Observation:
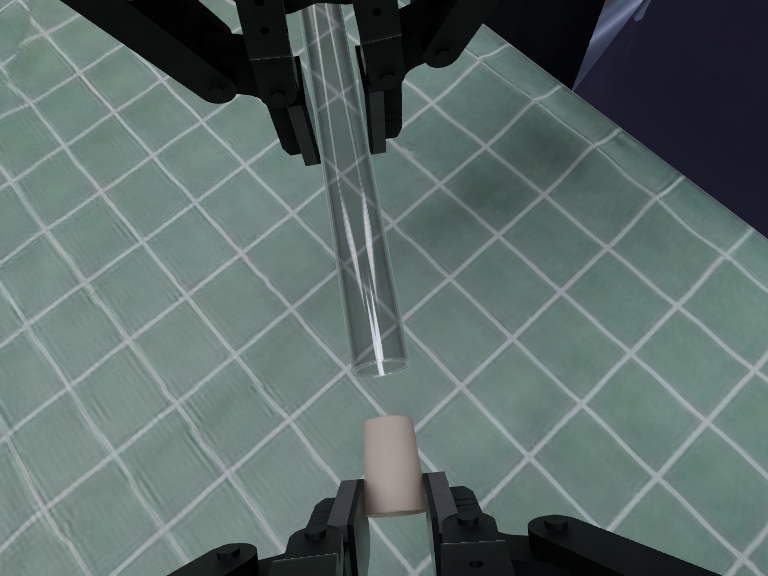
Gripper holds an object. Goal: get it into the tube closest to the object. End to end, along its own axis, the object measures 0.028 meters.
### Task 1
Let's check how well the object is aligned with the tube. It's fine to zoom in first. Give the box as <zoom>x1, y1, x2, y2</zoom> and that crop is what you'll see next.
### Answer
<zoom>250, 280, 510, 540</zoom>
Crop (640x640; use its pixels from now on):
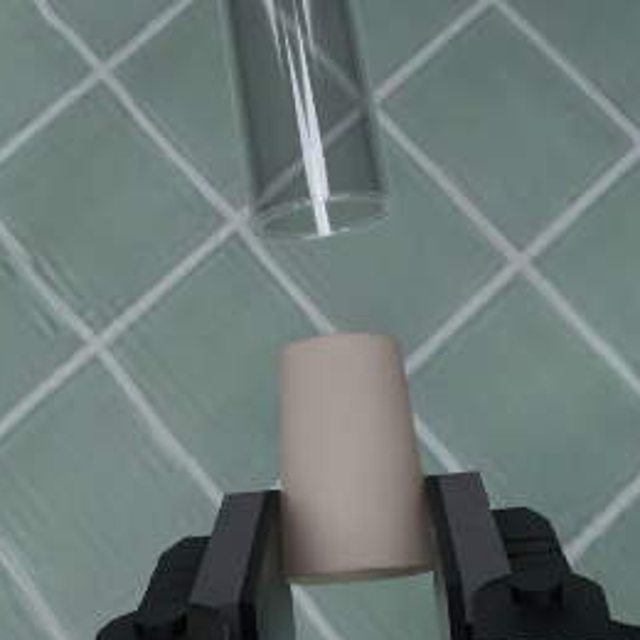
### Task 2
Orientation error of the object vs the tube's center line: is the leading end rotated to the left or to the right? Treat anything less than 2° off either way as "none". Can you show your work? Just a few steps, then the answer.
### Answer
Leading end at (340, 345)
20 mm back along its center line: (354, 508)
If it were straight, that would be at (367, 507)
The difference has a component of 13.1 px to the left
At about 8.15 px/mm, that's 13.1 / 8.15 = 1.6 mm
Its tail end leans asin(1.6 / 20) = 5° that way, so its leading end points to the right
Answer: right
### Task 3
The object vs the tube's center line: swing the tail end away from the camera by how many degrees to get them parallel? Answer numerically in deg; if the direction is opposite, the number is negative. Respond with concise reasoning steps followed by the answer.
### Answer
If it were straight, the object would be seen about 80° from end-on
It's seen about 77° from end-on
Its tail end leans 80 - 77 = 3° nearer to the camera, so its leading end points further from the camera
Answer: 3
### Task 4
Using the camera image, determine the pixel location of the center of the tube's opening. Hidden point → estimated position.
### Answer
(324, 222)
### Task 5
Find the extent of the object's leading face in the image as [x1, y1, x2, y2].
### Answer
[280, 330, 400, 359]
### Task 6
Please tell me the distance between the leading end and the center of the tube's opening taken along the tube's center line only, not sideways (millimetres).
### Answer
16.3
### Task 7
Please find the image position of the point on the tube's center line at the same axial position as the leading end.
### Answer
(344, 344)
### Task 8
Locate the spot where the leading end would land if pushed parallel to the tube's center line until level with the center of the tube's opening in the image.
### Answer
(319, 223)
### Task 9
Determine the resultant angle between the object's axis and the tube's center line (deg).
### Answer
6
